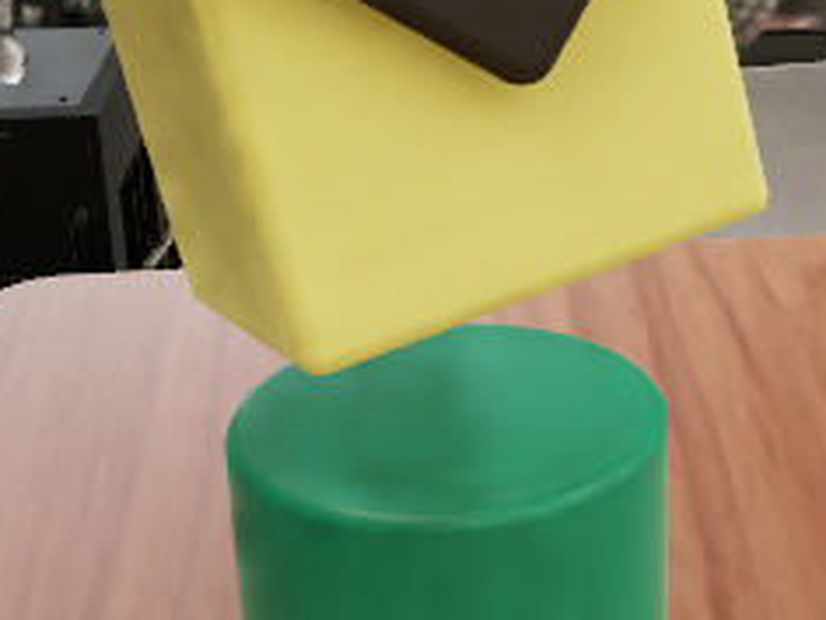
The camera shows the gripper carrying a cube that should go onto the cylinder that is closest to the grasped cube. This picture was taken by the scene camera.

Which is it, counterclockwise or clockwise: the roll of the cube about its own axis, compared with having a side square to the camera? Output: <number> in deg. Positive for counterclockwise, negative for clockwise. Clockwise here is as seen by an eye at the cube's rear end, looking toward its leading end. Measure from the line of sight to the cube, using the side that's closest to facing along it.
17

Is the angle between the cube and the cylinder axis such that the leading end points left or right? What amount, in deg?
right, 13°

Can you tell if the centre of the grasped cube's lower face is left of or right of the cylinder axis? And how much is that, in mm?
right, 1.9 mm

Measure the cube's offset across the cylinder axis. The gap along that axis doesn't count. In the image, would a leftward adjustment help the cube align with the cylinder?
Yes

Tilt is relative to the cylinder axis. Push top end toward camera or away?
toward

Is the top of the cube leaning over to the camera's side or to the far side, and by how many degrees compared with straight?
To the far side, 9 degrees.

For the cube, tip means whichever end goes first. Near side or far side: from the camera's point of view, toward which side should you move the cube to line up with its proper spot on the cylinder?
Far side

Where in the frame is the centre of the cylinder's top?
(449, 408)

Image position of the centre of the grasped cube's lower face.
(471, 261)

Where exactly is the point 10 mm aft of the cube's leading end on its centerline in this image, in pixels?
(429, 112)

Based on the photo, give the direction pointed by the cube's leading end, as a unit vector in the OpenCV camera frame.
[0.23, 0.94, 0.25]

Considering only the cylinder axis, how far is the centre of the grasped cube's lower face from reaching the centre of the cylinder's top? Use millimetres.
11.5 mm

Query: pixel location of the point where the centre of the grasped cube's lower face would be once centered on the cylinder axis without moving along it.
(442, 250)

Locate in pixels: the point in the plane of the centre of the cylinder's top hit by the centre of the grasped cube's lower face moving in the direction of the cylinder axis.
(478, 421)
